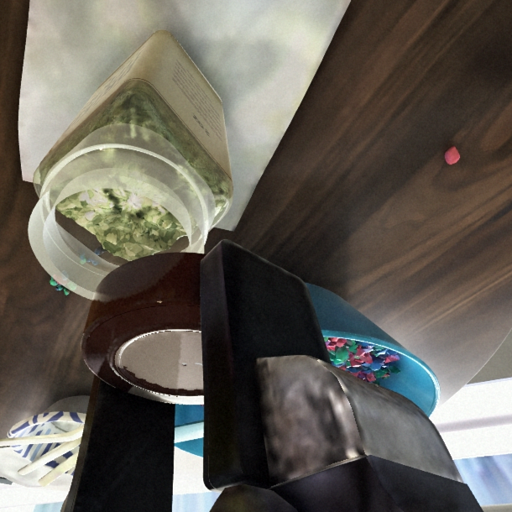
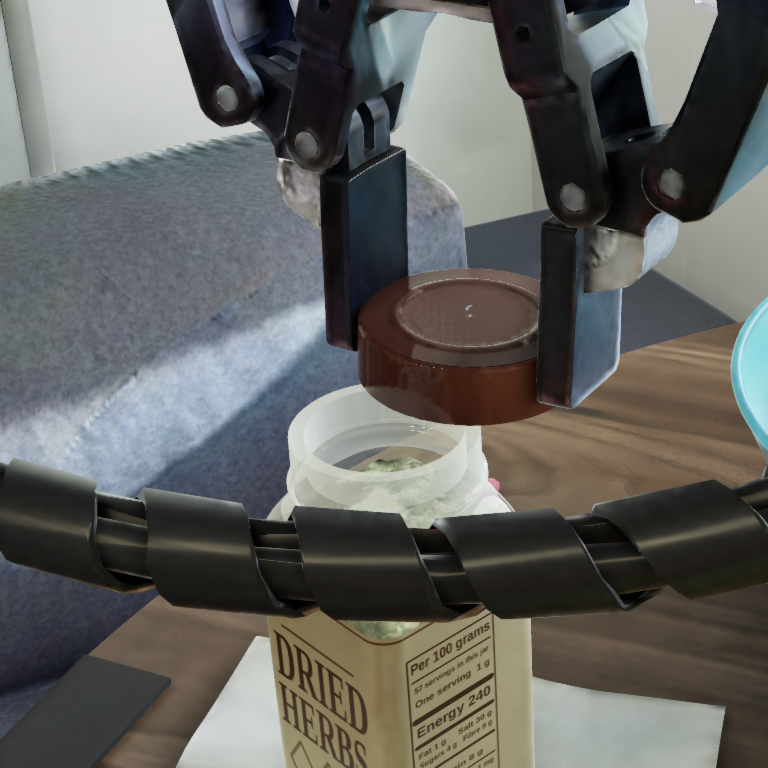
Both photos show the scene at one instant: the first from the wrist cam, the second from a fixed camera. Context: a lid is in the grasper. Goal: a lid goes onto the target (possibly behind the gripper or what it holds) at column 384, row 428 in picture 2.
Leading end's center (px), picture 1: (186, 316)
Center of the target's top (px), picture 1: (117, 251)
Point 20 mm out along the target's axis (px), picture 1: (96, 327)
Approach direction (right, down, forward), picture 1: [0.04, -0.64, 0.76]
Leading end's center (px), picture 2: (468, 370)
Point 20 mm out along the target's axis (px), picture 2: (378, 337)
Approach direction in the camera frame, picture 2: [0.06, 0.87, 0.49]
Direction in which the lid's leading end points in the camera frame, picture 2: [0.00, 0.87, 0.49]
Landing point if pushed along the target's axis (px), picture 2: (469, 385)
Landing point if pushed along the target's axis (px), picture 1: (186, 305)
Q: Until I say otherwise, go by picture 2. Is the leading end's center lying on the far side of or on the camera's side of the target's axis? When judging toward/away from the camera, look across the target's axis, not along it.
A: Far side
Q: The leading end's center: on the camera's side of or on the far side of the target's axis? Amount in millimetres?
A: Far side, 15 mm
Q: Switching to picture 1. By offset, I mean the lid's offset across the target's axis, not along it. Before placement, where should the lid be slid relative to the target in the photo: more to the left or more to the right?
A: It should be slid more to the left.
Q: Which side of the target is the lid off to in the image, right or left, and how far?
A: Right, 18 mm
